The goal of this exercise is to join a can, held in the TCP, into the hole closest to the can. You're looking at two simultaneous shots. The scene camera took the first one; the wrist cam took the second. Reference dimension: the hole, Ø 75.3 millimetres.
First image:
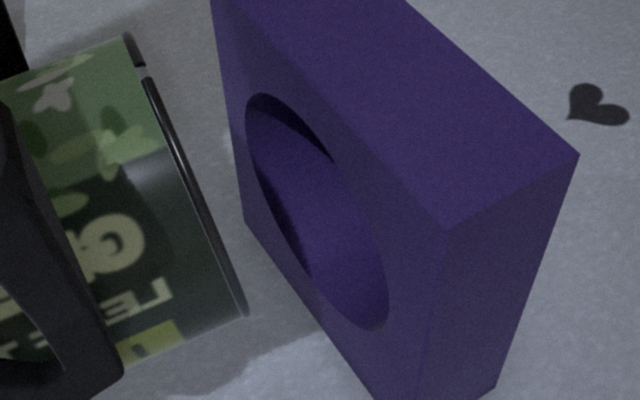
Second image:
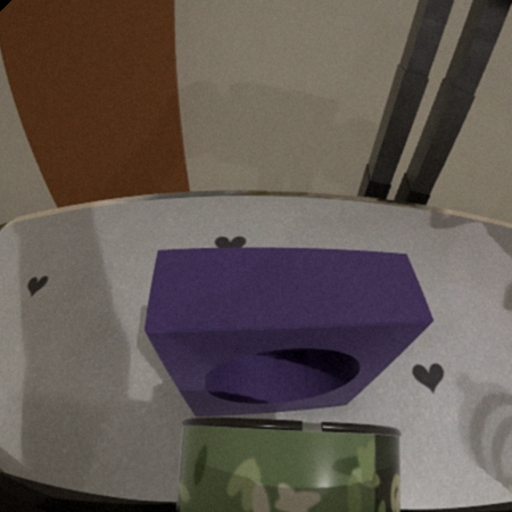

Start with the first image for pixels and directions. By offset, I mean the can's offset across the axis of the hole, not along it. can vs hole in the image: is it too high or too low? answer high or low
high
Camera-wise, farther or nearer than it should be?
Nearer
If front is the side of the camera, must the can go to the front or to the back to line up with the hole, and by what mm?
To the back, 24.0 mm.
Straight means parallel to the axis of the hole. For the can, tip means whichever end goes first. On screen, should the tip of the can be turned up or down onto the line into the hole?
up
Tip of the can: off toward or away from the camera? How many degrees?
Toward, 10.6°
